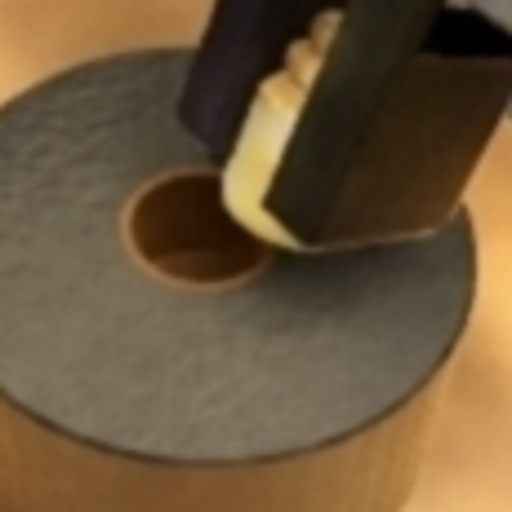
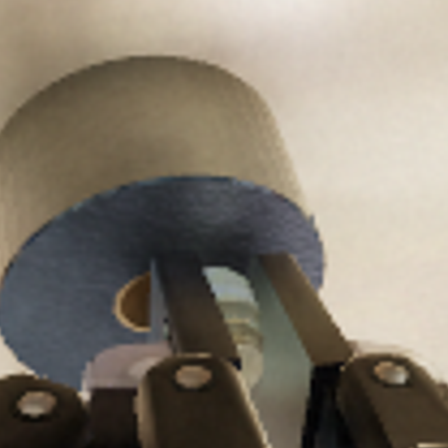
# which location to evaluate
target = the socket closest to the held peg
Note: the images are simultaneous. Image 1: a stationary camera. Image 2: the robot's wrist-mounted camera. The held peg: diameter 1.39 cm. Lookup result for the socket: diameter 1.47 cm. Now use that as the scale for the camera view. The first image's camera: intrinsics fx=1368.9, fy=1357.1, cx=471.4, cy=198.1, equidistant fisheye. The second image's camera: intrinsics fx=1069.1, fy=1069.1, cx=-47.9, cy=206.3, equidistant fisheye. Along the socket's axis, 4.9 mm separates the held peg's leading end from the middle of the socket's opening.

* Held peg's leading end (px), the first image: (284, 214)
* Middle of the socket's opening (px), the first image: (202, 226)
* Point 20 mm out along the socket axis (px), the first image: (213, 81)
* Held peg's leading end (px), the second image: (212, 302)
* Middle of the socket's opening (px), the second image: (163, 301)
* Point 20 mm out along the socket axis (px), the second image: (184, 399)
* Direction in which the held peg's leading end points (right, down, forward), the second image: [0.04, -0.38, 0.92]
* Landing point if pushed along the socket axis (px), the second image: (206, 279)
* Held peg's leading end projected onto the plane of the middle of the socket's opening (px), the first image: (280, 247)

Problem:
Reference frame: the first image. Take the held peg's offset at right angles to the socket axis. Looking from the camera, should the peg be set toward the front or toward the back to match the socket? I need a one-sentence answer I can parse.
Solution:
It should be set toward the back.

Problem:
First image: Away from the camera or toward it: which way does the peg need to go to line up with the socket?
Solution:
away

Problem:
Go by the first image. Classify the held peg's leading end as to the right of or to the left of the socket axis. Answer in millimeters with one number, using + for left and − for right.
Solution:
-8.0

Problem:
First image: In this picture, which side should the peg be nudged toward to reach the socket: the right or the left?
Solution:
It should be nudged toward the left.

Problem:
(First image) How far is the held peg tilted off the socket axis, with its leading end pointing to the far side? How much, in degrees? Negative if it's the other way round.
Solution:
-18.4

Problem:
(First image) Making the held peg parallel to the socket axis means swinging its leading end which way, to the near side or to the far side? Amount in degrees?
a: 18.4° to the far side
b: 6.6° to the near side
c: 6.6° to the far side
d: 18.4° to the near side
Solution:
a
